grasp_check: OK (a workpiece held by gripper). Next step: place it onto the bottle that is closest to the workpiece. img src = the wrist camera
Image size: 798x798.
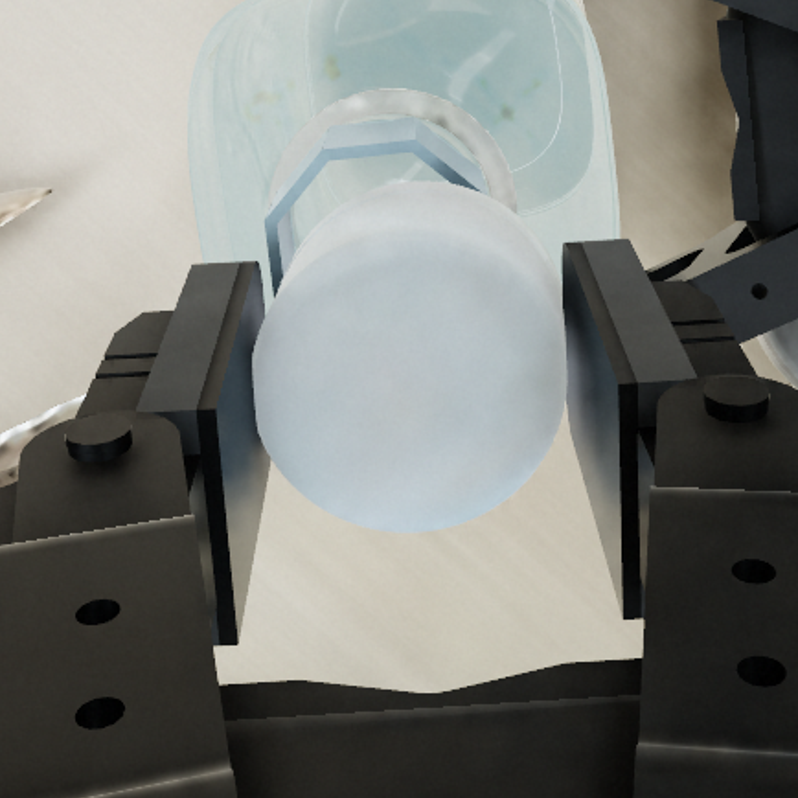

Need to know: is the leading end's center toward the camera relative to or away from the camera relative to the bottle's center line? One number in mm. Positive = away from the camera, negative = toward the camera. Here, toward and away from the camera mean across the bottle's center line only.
6
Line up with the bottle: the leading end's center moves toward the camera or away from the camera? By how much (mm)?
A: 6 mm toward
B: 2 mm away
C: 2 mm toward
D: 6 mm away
A
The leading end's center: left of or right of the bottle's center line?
Right
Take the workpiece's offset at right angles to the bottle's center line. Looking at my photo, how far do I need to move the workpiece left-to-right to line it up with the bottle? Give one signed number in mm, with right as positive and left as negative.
-4 mm
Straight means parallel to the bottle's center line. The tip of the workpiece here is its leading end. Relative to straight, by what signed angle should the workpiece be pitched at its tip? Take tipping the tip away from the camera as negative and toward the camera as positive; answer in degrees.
-2.3°
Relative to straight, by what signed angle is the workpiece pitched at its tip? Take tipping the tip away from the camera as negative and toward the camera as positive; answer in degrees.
+2.3°
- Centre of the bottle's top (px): x=382, y=253
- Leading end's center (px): x=421, y=320
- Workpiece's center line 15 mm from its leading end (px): x=424, y=369
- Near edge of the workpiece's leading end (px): x=423, y=179
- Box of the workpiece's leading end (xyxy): [276, 180, 564, 455]
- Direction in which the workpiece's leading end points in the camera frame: [-0.03, -0.18, 0.98]
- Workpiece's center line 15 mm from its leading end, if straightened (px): x=423, y=363
